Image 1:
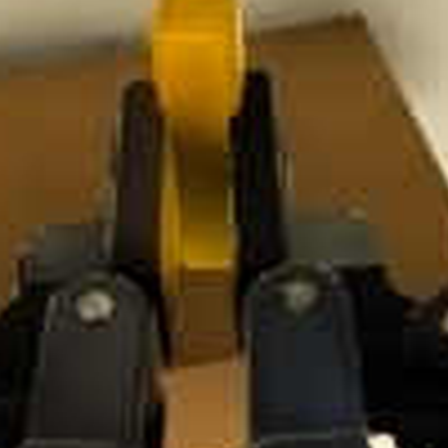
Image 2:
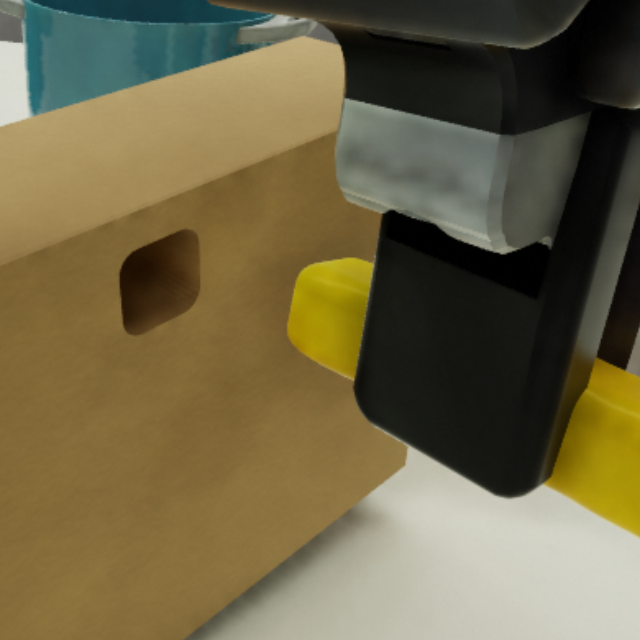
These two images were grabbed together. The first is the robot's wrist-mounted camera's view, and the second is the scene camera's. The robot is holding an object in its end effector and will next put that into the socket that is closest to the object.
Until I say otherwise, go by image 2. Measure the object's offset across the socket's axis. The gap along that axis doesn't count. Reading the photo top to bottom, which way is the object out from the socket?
Toward the top
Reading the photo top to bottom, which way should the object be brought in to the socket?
Toward the bottom
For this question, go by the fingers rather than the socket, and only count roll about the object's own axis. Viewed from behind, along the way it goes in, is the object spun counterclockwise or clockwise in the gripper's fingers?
clockwise
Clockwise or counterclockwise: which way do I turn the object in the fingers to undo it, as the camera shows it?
counterclockwise
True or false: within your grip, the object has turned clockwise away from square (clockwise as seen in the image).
True
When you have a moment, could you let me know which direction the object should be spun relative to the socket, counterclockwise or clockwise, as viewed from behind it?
Counterclockwise
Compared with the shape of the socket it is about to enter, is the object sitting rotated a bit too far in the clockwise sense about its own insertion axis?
Yes
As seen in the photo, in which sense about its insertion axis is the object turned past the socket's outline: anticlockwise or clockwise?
clockwise
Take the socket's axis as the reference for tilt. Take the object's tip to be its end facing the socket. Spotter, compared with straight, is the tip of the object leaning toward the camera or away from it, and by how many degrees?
Away from the camera, 2°
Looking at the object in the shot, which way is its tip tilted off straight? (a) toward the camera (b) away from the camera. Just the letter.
b
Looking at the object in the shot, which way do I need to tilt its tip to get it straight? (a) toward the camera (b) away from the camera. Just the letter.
a
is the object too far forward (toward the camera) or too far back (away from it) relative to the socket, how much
too far back, 4.7 mm
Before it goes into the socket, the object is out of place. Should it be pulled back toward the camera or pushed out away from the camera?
Pulled back
